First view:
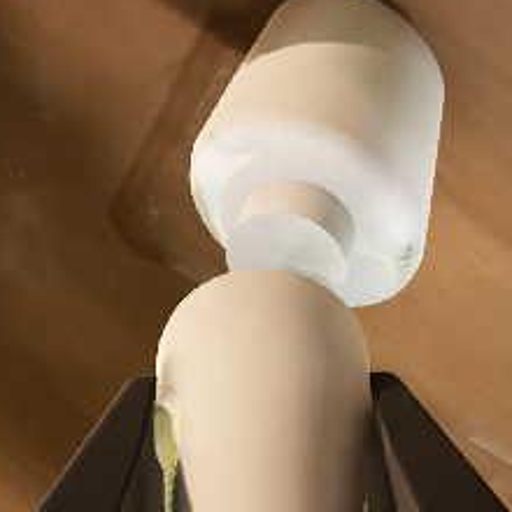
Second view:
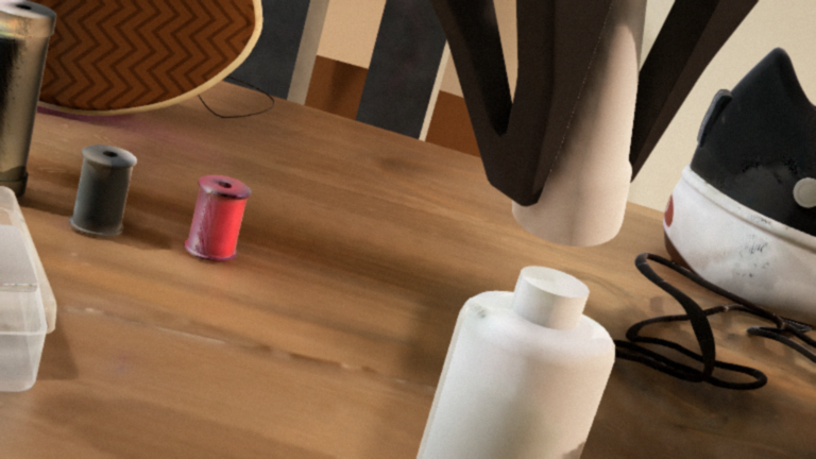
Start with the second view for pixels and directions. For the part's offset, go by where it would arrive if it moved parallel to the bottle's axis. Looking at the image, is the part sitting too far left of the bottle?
Yes
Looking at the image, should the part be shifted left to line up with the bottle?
No
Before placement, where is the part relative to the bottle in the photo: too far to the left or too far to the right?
It's too far to the left.
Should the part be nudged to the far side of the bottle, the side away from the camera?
No
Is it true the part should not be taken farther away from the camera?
Yes
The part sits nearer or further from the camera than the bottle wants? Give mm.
Further, 1.6 mm.
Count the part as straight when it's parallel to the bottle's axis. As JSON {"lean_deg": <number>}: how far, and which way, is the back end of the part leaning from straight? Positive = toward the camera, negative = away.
{"lean_deg": 14}
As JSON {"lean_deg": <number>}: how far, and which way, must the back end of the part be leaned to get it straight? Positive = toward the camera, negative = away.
{"lean_deg": -14}
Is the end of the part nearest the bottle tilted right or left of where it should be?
right
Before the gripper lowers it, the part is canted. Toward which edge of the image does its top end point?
Left
